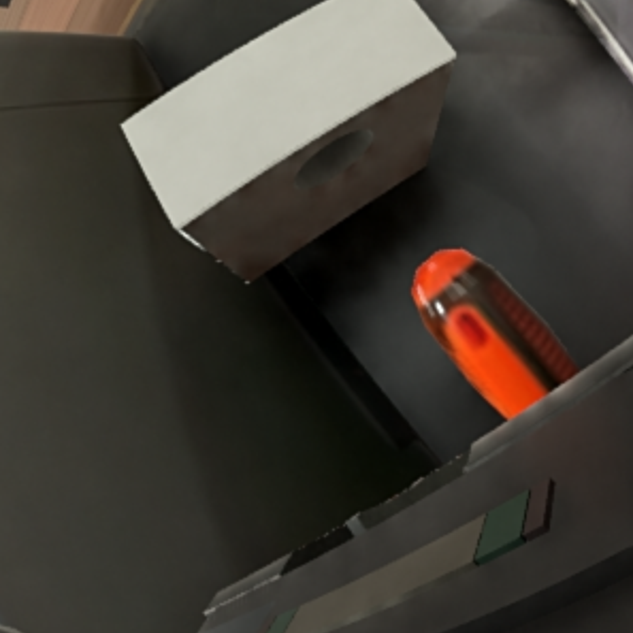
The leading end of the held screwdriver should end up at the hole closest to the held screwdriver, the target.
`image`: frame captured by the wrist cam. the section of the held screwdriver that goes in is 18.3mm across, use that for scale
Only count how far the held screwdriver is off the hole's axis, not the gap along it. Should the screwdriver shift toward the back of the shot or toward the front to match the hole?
Toward the back
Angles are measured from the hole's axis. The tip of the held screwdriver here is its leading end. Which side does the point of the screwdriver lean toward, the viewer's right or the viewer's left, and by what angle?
The viewer's left, 5°
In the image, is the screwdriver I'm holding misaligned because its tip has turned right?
No
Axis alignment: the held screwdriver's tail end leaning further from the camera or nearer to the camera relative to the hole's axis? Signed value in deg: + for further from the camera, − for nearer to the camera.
6
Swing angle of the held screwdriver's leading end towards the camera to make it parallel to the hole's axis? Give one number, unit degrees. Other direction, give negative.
-6
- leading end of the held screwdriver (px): (427, 260)
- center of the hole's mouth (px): (334, 160)
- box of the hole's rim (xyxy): [293, 129, 373, 189]
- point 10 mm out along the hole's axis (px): (359, 197)
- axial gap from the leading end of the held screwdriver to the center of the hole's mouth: 0.0295 m
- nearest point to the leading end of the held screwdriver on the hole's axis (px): (412, 273)
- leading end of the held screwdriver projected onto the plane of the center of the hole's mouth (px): (345, 143)
